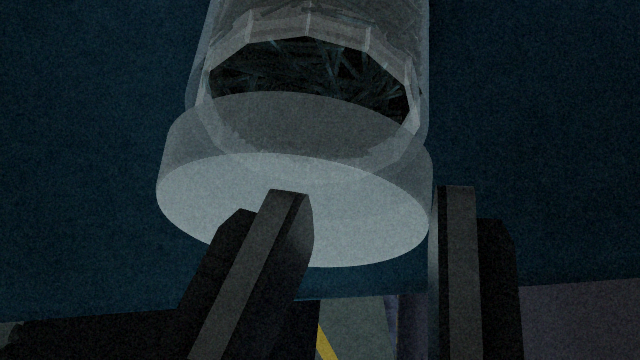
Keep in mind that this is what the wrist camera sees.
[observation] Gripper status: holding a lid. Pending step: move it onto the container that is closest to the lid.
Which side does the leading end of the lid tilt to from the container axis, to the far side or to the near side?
near side
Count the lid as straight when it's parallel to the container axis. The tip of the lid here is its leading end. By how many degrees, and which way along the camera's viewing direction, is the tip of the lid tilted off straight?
11° toward the camera
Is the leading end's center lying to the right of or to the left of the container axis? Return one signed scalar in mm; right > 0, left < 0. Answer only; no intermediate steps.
-0.2
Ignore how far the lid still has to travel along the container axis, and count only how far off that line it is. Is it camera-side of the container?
No.
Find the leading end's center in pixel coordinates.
(299, 165)
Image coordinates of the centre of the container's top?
(306, 116)
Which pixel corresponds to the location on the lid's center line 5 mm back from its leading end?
(296, 187)
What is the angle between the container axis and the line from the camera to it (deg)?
48°
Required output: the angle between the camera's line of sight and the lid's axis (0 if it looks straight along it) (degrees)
63°
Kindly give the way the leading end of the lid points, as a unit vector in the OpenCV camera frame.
[0.10, -0.89, 0.45]
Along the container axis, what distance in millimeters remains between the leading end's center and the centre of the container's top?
11.8 mm
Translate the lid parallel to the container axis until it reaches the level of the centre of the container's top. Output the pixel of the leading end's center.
(305, 122)
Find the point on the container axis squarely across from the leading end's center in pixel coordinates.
(300, 160)
